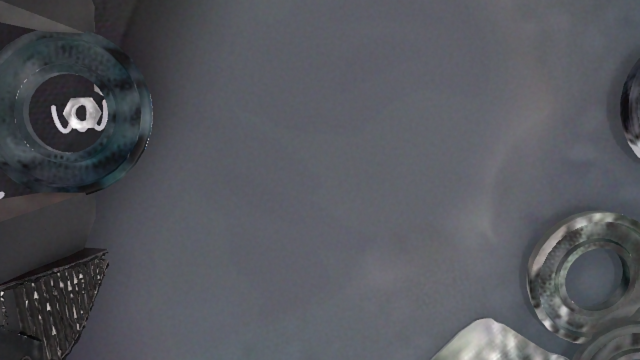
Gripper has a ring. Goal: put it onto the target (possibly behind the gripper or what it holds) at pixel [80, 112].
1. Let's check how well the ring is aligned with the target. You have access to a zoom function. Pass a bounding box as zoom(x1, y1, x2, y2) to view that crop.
zoom(0, 0, 240, 240)
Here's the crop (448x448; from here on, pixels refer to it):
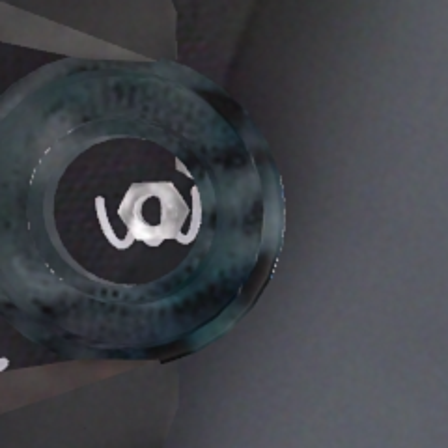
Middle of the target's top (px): (149, 209)
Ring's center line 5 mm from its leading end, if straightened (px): (121, 211)
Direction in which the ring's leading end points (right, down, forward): [-0.14, -0.08, 0.99]
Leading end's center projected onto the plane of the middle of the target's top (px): (137, 211)
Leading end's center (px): (131, 211)

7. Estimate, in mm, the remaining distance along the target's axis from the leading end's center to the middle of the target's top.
Can't tell exactly from nearly end-on: about 0 to 18 mm. A look from the side would help.

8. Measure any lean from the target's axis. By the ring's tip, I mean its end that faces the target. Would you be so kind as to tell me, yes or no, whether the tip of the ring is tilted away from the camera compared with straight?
Yes

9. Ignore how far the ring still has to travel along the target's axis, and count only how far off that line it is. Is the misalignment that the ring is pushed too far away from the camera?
Yes
